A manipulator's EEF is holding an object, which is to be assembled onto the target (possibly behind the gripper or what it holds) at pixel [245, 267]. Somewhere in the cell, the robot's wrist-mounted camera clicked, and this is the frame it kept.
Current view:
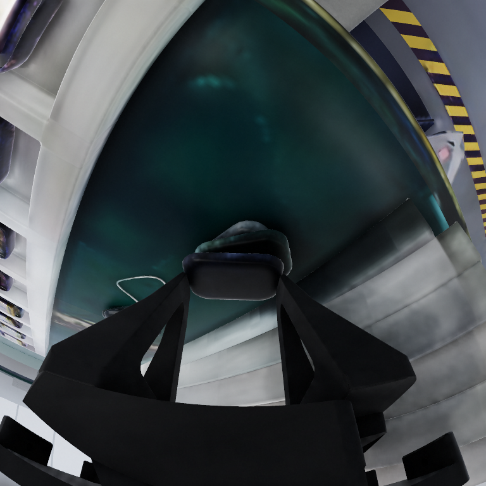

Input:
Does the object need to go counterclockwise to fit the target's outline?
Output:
Yes

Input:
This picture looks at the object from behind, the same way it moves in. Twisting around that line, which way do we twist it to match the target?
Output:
Counterclockwise.

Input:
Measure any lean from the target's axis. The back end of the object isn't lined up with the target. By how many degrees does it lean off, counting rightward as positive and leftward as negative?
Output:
-3°

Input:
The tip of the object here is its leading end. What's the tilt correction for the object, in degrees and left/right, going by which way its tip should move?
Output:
3° left

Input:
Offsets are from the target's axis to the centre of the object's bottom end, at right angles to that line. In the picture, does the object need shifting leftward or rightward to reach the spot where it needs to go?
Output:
It needs shifting rightward.

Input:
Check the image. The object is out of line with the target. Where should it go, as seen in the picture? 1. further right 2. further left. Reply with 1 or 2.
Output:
1

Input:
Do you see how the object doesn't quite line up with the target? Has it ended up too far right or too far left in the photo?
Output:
It's ended up too far left.

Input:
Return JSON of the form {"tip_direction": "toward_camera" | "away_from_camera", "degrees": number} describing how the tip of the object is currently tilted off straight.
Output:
{"tip_direction": "toward_camera", "degrees": 3}
